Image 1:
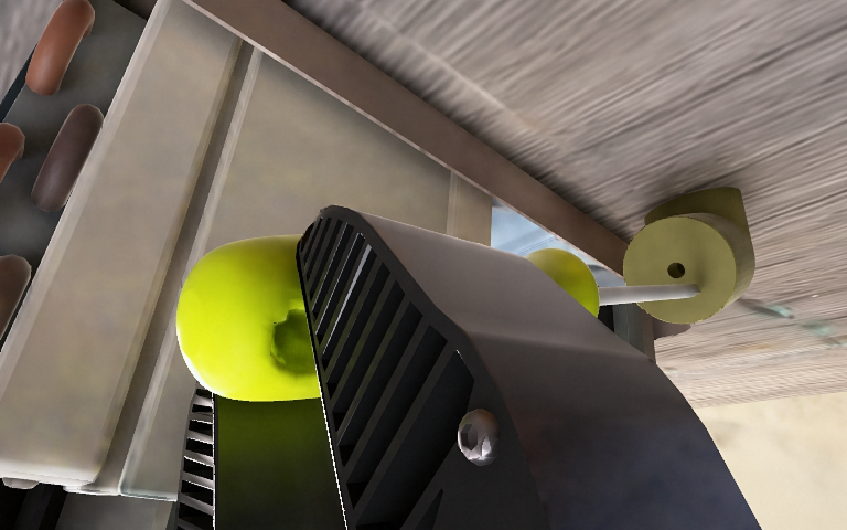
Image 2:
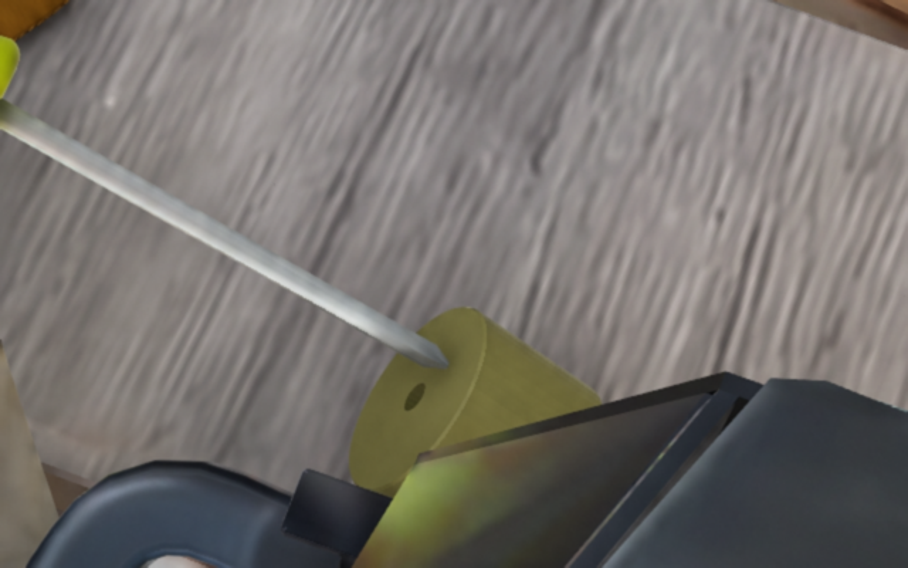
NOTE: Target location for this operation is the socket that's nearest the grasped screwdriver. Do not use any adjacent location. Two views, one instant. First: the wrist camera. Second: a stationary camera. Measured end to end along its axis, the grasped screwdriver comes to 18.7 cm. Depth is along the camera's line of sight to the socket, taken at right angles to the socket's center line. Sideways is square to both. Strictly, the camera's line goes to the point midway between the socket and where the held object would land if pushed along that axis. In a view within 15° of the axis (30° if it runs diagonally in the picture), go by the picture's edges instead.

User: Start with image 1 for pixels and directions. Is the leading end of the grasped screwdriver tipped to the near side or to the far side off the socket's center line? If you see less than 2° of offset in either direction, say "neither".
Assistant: neither

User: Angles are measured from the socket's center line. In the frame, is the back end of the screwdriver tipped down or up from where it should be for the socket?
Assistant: up

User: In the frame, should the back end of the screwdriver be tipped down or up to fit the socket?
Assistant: down

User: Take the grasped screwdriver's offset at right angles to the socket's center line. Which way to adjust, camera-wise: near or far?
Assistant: Far.

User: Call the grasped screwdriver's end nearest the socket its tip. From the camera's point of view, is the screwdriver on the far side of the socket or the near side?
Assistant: The near side
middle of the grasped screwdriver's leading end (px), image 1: (698, 290)
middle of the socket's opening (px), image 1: (676, 270)
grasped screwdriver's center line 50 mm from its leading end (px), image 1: (640, 294)
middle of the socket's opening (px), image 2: (414, 396)
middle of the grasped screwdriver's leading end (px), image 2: (447, 366)
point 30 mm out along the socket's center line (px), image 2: (292, 316)
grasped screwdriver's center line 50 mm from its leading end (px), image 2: (222, 238)
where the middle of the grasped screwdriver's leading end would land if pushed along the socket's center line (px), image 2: (450, 368)
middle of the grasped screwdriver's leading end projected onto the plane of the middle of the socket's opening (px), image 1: (699, 289)

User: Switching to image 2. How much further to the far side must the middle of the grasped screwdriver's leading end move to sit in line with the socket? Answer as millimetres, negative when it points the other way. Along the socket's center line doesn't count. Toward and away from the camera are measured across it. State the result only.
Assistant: 7

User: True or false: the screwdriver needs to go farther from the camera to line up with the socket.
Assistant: True

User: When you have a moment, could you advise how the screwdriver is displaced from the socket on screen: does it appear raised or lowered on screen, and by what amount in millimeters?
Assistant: Raised, 8 mm

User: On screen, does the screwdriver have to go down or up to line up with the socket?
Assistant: Down
